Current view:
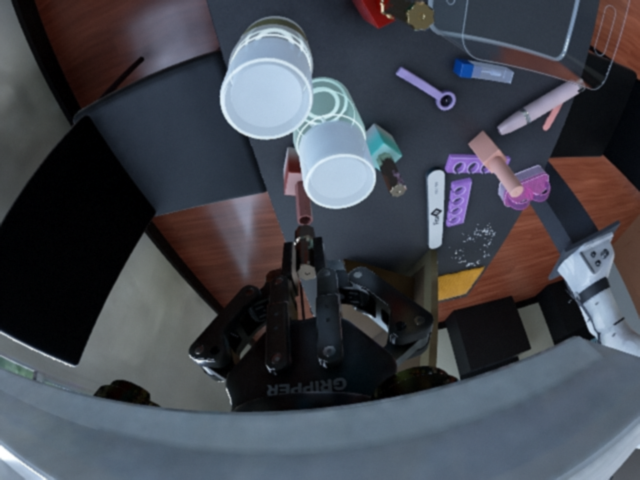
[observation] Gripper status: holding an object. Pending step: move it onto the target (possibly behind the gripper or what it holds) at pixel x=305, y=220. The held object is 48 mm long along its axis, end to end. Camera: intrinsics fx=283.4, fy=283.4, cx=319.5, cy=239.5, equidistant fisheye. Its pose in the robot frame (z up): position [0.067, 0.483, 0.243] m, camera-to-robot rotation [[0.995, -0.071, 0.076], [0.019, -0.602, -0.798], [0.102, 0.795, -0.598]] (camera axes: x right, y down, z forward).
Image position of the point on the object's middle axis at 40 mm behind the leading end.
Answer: [307, 265]
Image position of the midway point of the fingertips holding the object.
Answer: [305, 249]
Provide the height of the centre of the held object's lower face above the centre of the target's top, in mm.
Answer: 10 mm
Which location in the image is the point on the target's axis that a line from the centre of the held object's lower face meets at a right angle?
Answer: [305, 229]
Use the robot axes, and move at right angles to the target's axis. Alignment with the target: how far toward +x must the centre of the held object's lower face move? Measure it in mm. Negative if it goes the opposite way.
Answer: 1
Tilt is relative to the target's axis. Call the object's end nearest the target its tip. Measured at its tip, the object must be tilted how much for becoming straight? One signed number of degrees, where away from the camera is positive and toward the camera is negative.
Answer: -15°
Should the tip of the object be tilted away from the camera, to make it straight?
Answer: No
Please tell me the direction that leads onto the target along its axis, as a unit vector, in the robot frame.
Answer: [0.00, 0.00, -1.00]
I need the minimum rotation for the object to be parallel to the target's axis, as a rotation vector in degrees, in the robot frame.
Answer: [15, 1, 0]
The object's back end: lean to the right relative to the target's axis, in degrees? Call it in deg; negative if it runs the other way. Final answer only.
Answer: -1
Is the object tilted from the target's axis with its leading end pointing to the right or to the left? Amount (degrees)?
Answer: Right, 1°
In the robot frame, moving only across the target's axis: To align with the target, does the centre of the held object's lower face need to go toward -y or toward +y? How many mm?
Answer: +y, 4 mm
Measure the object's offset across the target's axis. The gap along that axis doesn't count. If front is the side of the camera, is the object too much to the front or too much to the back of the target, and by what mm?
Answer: Too much to the back, 4 mm.
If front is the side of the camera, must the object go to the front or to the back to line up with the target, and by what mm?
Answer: To the front, 4 mm.
